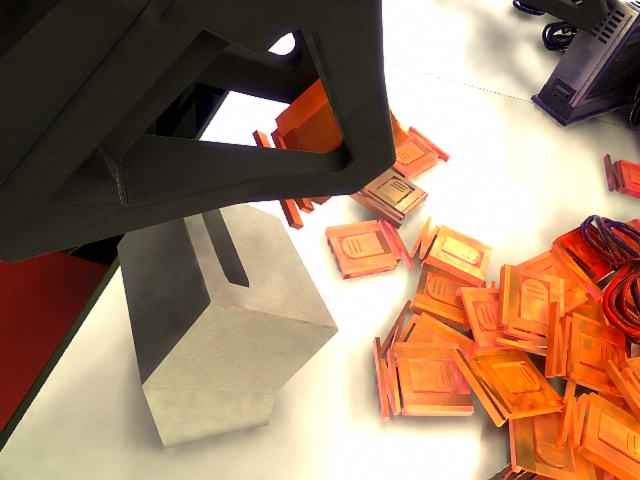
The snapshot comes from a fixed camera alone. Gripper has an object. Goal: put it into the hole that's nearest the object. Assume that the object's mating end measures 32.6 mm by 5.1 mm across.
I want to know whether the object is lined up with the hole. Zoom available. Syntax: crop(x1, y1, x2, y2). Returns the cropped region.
crop(70, 50, 360, 340)
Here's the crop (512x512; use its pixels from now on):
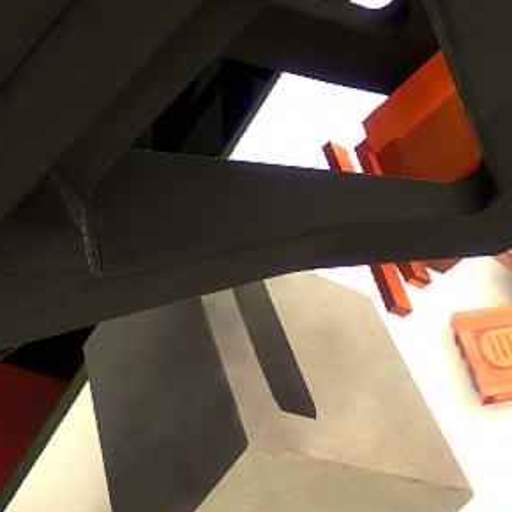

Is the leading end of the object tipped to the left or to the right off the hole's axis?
Left

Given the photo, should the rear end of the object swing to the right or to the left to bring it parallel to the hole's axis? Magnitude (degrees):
Left, 10°

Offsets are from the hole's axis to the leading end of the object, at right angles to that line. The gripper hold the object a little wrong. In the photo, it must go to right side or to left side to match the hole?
Left side

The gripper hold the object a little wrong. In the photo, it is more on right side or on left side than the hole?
Right side

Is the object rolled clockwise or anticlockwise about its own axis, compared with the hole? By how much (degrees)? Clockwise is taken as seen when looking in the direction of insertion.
Anticlockwise, 8°

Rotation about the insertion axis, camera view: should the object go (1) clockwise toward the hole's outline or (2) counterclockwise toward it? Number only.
1
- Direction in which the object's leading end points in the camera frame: [-0.74, 0.54, 0.40]
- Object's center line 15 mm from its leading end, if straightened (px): x=421, y=152
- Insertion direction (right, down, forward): [-0.62, 0.70, 0.35]
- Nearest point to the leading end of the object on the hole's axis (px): x=353, y=225

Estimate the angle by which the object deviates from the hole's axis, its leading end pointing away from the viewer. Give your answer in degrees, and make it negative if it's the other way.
6

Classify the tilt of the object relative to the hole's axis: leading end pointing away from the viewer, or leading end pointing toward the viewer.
Away
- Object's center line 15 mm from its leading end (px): x=433, y=167
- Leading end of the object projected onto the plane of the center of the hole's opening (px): x=275, y=336
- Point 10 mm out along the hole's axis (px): x=302, y=289
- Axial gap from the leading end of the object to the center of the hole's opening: 23.5 mm
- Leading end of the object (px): x=360, y=228
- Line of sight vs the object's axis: 67°

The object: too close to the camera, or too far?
Too far
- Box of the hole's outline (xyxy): [225, 262, 316, 417]

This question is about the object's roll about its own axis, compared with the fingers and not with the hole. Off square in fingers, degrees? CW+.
-2°
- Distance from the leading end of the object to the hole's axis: 1.6 mm
